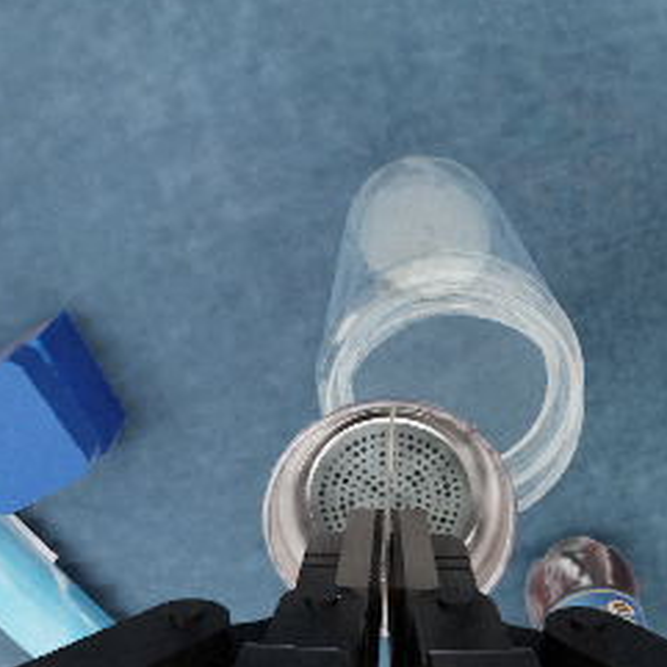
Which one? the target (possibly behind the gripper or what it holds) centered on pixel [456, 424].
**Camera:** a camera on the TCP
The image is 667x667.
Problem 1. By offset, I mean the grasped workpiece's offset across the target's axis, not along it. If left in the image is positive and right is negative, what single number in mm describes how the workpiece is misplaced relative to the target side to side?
+16 mm
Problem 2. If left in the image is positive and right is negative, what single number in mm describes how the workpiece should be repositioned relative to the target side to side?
-16 mm
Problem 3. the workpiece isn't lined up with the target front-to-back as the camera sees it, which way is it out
back, away from the camera
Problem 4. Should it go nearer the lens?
Yes
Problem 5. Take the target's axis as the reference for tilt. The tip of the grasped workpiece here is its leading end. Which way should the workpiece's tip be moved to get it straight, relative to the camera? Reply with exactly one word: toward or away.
toward
